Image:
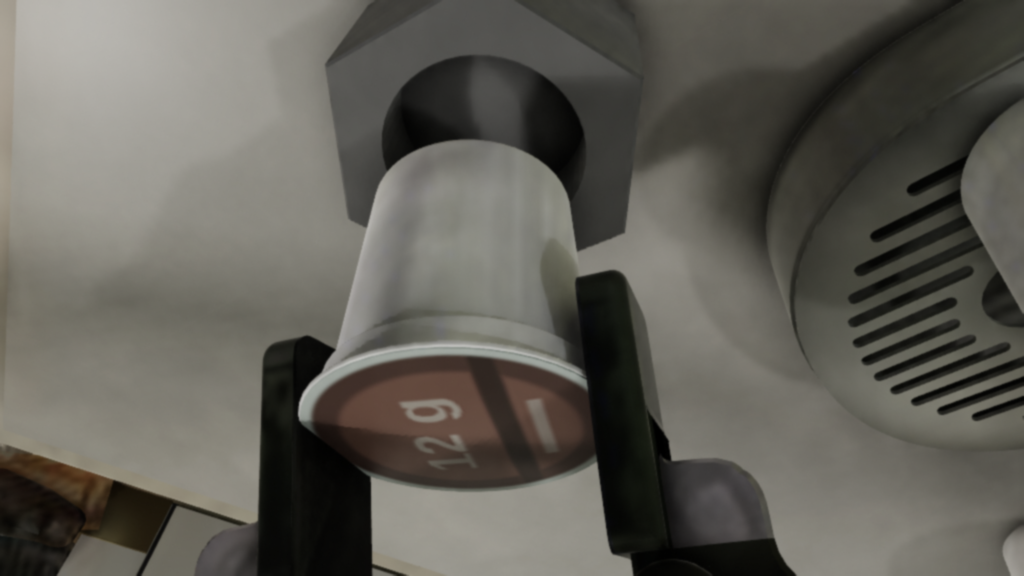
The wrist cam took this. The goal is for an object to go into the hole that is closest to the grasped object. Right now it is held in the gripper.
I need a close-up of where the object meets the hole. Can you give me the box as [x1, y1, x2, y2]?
[230, 0, 770, 540]
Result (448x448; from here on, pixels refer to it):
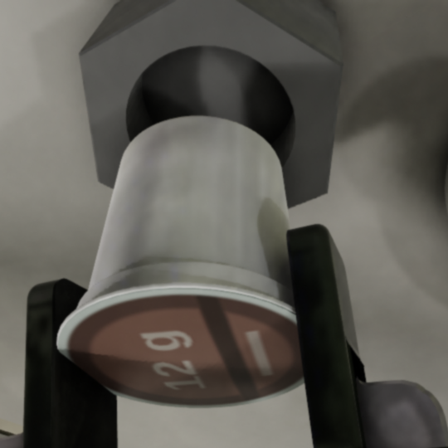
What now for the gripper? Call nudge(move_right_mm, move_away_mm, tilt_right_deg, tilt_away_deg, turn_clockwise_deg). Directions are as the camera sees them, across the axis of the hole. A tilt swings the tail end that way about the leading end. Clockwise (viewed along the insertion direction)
nudge(-0.4, -5.8, -7, -14, 0)
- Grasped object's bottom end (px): (201,173)
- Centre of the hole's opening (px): (210,128)
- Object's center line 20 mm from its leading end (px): (198,244)
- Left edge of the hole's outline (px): (126,108)
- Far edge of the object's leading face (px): (187,221)
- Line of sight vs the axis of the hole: 29°
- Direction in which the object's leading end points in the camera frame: [0.01, -0.80, 0.60]
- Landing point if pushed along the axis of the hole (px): (206,150)
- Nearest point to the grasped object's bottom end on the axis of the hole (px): (204,151)
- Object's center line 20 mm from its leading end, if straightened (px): (189,226)
